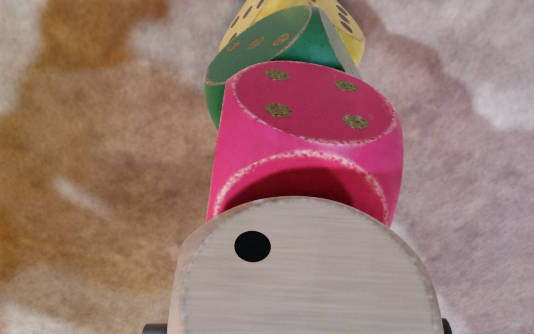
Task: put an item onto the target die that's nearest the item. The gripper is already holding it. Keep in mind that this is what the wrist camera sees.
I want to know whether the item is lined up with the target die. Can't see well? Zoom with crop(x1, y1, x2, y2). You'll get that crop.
crop(160, 4, 490, 334)
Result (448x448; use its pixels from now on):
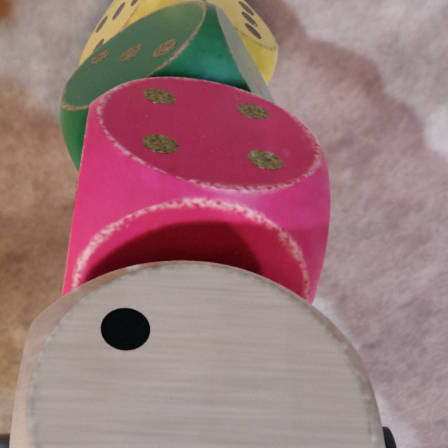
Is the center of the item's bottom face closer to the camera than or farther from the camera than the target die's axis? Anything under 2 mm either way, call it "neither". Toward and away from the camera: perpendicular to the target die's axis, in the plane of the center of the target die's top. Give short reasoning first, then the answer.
Leading end at (177, 337), target die at (189, 299)
Gap along the axis ≈ 10.4 mm
Pushed straight on, it lands at (176, 299)
Its miss has a component of 0.8 px closer to the camera
Scale that way ≈ 3.84 px/mm
Offset = 0.8 / 3.84 = 0.2 mm
Answer: neither
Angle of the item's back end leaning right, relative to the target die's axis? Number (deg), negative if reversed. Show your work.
Leading end at (177, 337)
20 mm back along its center line: (180, 442)
If it were straight, that would be at (180, 427)
The difference has a component of 0.9 px left
At about 6.18 px/mm, that's 0.9 / 6.18 = 0.1 mm
Its back end leans asin(0.1 / 20) = 0° that way
Answer: 0
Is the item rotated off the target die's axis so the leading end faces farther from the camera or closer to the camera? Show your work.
If it were straight, the item would be seen about 45° from end-on
It's seen about 58° from end-on
Its back end leans 58 - 45 = 13° farther from the camera, so its leading end points closer to the camera
Answer: closer
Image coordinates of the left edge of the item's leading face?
(46, 341)
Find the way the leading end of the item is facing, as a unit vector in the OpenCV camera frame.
[0.01, -0.75, 0.66]
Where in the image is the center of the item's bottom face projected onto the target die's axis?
(191, 337)
